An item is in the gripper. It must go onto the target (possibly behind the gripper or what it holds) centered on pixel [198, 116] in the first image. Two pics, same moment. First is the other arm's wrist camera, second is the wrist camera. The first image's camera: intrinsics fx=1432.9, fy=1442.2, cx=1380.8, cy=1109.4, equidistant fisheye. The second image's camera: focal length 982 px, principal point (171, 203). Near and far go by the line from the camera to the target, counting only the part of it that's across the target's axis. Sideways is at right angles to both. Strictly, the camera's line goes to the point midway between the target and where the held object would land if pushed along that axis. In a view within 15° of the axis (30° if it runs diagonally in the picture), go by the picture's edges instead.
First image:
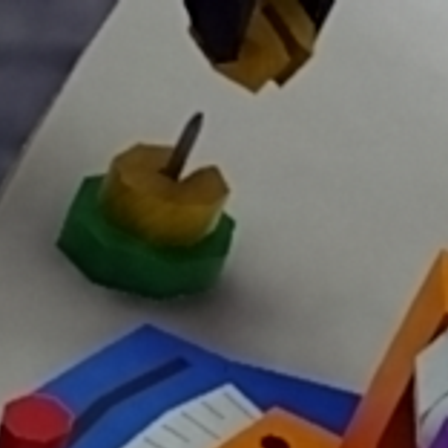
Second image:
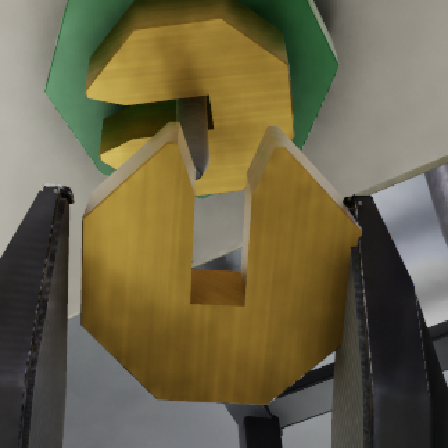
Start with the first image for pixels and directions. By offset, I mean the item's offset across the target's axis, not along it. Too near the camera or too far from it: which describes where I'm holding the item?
Too near the camera.
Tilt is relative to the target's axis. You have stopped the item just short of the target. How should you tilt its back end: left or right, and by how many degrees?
Left, 18°
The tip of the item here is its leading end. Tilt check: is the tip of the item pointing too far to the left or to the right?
left
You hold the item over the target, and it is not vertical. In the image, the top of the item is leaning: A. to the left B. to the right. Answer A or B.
B
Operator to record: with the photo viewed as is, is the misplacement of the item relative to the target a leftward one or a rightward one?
Rightward
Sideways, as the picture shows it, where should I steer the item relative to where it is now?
Further left
